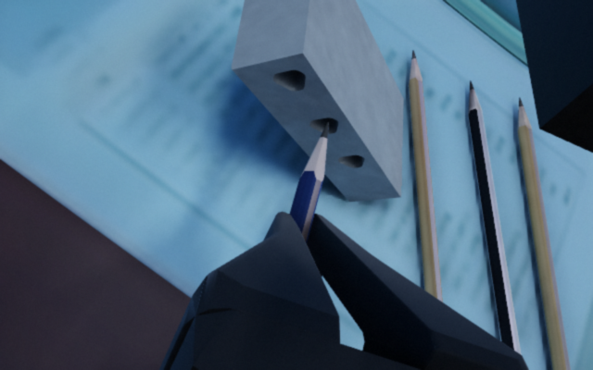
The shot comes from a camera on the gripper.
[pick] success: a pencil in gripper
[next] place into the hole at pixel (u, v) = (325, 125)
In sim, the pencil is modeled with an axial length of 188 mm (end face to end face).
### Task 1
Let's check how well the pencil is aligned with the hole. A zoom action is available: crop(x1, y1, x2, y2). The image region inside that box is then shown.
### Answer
crop(220, 60, 390, 230)
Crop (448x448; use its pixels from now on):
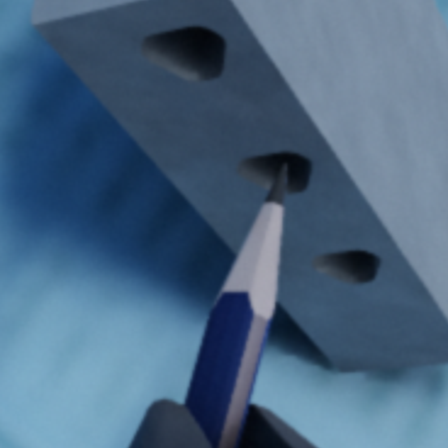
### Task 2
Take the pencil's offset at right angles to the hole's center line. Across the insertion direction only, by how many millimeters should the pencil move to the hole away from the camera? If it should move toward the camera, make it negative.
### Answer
+9 mm
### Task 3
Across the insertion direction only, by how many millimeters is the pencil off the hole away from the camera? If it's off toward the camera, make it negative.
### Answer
-9 mm
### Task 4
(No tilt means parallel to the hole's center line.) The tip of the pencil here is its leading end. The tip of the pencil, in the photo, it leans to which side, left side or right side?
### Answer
right
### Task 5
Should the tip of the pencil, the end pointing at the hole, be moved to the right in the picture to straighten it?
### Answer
No
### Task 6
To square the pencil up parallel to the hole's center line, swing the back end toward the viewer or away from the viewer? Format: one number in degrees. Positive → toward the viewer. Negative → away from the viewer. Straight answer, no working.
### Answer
1
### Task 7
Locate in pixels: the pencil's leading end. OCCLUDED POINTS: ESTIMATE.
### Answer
(285, 164)
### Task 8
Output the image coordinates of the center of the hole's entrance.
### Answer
(277, 172)
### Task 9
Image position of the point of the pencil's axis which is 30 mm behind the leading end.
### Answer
(221, 399)
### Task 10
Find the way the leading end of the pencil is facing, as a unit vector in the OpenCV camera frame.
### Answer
[0.25, -0.88, 0.40]
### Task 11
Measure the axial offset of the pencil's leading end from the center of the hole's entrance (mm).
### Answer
4 mm
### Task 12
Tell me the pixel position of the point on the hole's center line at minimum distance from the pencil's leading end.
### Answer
(274, 202)
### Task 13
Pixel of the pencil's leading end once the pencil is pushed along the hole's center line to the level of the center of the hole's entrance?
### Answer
(288, 132)
